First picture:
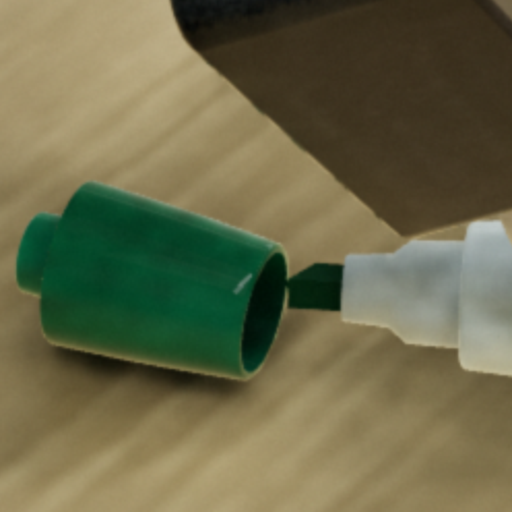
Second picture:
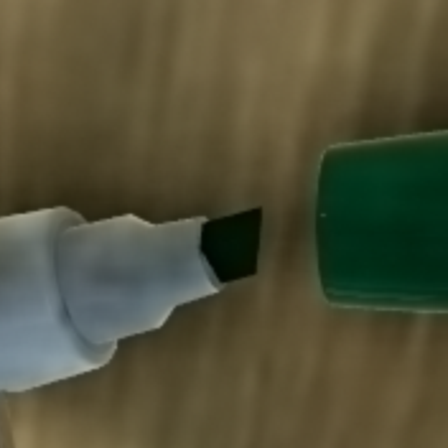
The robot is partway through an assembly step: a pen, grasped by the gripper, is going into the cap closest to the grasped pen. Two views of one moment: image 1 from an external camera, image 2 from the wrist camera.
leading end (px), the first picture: (289, 288)
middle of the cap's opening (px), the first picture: (264, 312)
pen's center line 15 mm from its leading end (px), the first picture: (426, 296)
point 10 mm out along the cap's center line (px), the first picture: (348, 334)
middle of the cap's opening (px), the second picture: (328, 225)
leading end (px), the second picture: (267, 230)
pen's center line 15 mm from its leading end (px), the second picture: (119, 268)
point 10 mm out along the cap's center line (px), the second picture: (227, 227)
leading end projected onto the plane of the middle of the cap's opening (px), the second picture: (313, 229)
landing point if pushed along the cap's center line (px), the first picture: (252, 278)
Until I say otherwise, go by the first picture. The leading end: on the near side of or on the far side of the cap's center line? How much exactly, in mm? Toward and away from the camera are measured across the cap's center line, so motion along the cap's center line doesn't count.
7.9 mm to the near side
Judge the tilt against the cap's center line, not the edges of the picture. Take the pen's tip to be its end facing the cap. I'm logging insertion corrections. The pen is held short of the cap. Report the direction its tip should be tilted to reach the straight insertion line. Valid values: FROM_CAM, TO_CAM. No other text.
FROM_CAM
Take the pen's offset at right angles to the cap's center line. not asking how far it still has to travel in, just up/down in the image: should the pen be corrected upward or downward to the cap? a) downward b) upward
a
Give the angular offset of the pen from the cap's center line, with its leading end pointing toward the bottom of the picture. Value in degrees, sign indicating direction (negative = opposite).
11.0
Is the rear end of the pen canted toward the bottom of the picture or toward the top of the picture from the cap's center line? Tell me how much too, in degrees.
11.0 degrees up
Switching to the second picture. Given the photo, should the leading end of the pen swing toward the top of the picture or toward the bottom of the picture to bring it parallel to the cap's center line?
down
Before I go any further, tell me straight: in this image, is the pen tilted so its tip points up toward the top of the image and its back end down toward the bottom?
Yes
